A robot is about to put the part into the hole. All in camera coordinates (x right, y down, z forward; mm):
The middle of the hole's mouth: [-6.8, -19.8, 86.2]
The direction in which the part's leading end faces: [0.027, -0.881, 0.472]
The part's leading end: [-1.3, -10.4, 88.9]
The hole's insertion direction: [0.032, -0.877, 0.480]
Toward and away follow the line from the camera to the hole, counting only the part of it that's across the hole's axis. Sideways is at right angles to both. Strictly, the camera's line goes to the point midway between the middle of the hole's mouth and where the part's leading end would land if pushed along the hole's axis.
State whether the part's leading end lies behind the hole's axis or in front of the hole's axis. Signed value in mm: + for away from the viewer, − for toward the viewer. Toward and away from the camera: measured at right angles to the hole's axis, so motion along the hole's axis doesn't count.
6.4
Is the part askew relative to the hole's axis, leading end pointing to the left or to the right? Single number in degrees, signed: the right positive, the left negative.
0
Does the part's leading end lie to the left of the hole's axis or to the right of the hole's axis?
right
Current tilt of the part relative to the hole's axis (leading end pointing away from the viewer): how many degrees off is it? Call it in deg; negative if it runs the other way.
0
